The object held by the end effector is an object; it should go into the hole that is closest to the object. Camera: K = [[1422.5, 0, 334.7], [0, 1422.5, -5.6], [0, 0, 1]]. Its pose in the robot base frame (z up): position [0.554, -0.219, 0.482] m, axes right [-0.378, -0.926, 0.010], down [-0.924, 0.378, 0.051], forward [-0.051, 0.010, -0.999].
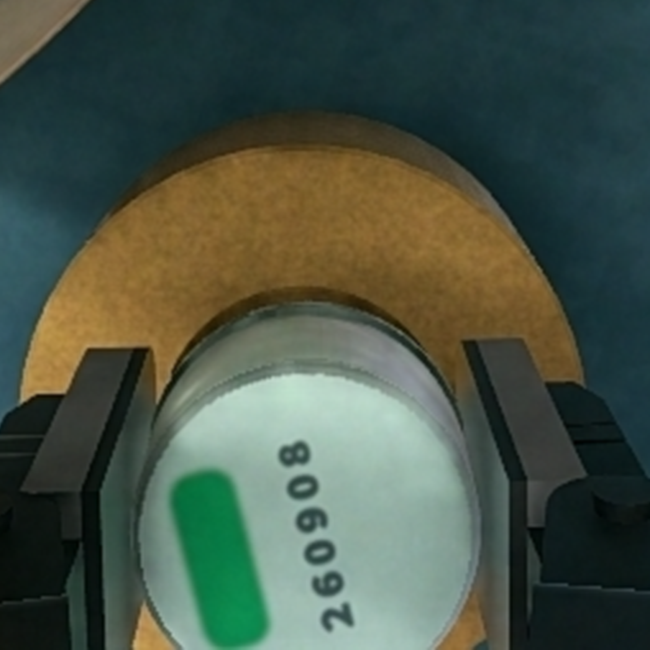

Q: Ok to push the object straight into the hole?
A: Not yet. Shift the object 7.7 mm away from the viewer. Then guide it straight in.
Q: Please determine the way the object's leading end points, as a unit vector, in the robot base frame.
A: [-0.01, 0.01, -1.00]
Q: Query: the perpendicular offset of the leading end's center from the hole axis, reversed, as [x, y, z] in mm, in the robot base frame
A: [-6.8, 3.6, 0.0]
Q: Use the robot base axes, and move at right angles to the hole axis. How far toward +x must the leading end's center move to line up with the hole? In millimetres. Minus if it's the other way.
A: -6.8
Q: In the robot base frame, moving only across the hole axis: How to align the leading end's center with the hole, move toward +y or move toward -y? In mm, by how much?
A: +y, 3.6 mm
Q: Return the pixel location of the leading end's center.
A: (307, 458)
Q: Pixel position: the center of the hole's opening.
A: (303, 428)
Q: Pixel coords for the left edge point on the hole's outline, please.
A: (159, 424)
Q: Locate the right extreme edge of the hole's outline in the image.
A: (447, 432)
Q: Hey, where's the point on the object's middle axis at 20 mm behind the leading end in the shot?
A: (305, 538)
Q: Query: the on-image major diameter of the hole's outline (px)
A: 288 px
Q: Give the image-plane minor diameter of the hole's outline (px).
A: 282 px
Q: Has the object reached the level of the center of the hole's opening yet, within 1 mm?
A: no
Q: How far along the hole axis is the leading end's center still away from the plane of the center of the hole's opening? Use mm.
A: 30.3 mm
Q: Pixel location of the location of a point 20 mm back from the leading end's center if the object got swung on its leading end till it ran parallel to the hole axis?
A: (305, 540)
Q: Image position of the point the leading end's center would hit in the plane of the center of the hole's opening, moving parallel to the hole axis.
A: (309, 368)
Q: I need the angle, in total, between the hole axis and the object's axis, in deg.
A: 1 deg
